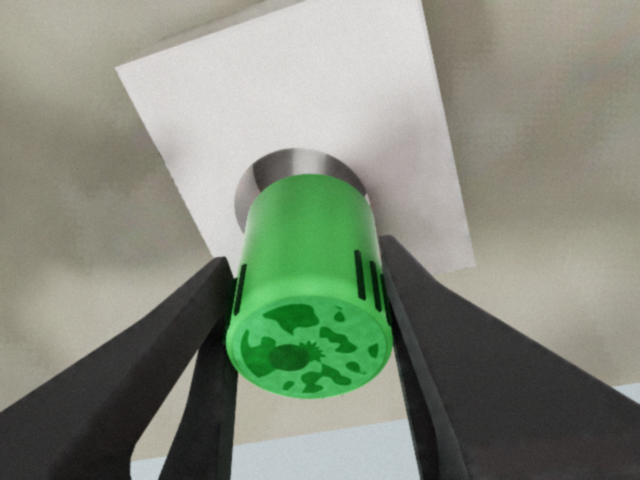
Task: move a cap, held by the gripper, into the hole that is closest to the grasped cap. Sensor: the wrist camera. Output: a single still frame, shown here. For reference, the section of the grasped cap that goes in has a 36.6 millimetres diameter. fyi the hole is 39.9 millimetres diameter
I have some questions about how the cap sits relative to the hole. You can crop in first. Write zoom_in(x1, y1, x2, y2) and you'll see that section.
zoom_in(100, 0, 450, 350)
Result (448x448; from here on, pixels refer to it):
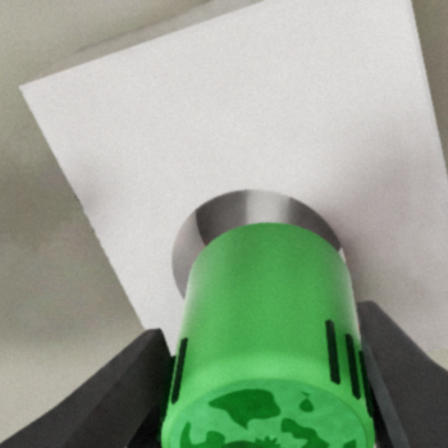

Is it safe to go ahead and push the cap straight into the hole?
Not yet. Swing the cap's tail end 7° to the left and 4° nearer to the camera, pivoting on its leading end. Move the cap 4 mm to the left and 2 mm nearer to the camera. Then slide it straight in.

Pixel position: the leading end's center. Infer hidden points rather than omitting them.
[269, 291]

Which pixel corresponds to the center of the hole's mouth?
[258, 271]

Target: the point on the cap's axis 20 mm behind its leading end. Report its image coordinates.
[269, 351]

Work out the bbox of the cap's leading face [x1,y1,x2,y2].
[187, 221, 350, 352]

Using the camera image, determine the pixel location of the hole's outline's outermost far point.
[242, 339]

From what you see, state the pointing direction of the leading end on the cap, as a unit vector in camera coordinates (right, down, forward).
[-0.01, -0.62, 0.79]

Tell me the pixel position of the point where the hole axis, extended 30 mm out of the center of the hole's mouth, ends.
[238, 350]

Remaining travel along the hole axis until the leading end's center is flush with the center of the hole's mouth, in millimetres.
4 mm

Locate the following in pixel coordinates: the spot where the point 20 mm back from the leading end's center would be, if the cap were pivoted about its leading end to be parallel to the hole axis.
[258, 344]

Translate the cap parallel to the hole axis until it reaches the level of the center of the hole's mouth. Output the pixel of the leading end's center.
[271, 282]
